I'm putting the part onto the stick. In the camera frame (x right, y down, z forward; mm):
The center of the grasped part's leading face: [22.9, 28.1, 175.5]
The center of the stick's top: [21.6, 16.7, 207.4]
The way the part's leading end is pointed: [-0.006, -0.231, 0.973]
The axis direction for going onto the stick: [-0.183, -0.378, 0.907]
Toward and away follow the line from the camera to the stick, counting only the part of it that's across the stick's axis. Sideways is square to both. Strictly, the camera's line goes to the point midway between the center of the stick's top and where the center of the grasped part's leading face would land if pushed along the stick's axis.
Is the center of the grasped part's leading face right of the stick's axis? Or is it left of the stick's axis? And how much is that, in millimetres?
Left, 3.4 mm
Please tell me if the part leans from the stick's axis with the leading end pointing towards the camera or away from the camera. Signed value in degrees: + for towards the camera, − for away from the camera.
-13
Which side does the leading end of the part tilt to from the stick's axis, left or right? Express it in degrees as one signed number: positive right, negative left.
4
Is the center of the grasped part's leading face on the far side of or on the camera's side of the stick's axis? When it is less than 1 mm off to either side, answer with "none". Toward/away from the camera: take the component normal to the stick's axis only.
Camera's side
